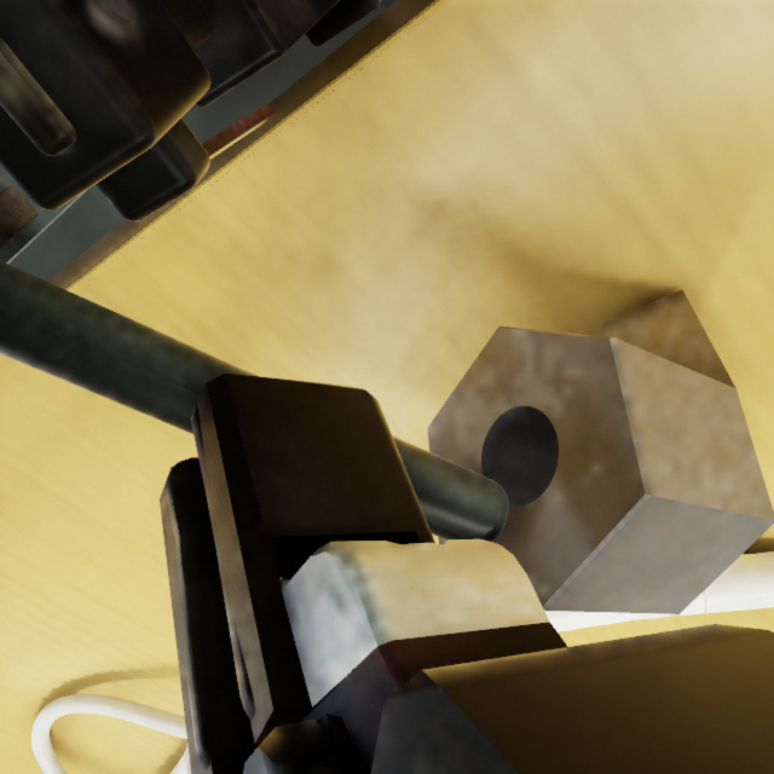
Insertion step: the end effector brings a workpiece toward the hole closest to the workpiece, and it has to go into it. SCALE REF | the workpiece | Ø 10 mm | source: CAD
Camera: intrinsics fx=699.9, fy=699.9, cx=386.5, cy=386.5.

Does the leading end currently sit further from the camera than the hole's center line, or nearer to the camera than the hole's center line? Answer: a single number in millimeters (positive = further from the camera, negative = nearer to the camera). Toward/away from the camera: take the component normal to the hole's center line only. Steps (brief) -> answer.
Leading end at [497, 521], hole at [517, 455]
Gap along the axis ≈ 3.5 mm
Pushed straight in, it lands at [514, 523]
Its miss has a component of 6.8 px nearer to the camera
Scale that way ≈ 5.33 px/mm
Offset = 6.8 / 5.33 = 1.3 mm
Final answer: -1.3
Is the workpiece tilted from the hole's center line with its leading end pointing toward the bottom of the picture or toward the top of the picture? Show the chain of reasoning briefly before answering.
Leading end at [497, 521]
50 mm back along its center line: [149, 371]
If it were straight, that would be at [138, 473]
The difference has a component of 102.4 px toward the top of the picture
At about 9.19 px/mm, that's 102.4 / 9.19 = 11.1 mm
Its tail end leans asin(11.1 / 50) = 13° that way, so its leading end points toward the bottom of the picture
Final answer: down
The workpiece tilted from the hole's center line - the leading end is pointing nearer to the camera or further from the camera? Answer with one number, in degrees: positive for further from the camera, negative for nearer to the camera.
-22
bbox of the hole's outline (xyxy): [481, 406, 558, 506]
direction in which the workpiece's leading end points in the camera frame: [0.89, 0.41, 0.21]
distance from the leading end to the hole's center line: 9.7 mm
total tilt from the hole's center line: 26°
